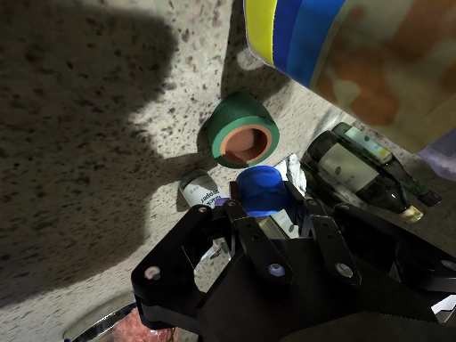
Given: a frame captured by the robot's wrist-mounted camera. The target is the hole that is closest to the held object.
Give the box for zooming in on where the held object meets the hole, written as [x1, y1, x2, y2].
[180, 90, 320, 230]
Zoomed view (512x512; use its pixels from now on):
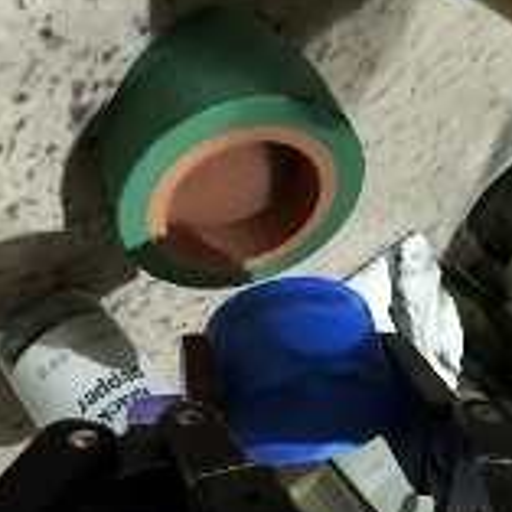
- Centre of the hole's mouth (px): (243, 207)
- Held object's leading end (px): (285, 328)
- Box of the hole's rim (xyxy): [164, 141, 321, 262]
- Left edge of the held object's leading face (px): (205, 348)
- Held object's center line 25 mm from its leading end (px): (303, 418)
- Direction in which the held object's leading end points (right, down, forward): [-0.06, -0.78, 0.62]
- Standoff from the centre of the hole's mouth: 33 mm
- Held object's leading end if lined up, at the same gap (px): (280, 303)
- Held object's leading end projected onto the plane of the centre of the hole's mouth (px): (249, 234)

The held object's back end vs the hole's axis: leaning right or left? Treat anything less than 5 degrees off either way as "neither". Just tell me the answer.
Left

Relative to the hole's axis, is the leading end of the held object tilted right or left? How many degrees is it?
Right, 8 degrees

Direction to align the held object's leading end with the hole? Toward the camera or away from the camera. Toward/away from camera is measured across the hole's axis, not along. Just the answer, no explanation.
Toward

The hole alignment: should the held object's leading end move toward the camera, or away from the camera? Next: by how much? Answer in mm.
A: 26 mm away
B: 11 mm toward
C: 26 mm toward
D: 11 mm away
B
